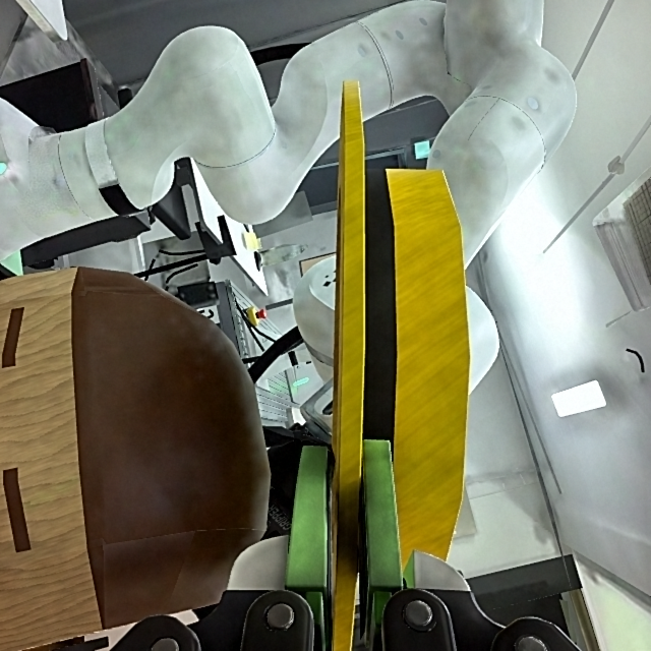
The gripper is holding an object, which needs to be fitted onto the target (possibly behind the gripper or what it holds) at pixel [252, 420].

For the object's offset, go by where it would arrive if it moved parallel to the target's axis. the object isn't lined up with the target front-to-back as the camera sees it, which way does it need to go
back, away from the camera

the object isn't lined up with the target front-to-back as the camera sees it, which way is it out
forward, toward the camera

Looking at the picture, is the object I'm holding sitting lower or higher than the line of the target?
higher

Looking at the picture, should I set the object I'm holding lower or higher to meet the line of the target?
lower

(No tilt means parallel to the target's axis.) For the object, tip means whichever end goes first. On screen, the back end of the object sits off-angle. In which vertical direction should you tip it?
Up

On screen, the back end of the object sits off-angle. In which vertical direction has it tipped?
Down

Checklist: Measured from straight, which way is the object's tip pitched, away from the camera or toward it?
The tip is pitched 4.8° toward the camera.

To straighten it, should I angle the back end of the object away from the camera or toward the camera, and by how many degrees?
Toward the camera, 4.8 degrees

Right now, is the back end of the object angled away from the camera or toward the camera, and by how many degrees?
Away from the camera, 4.8 degrees
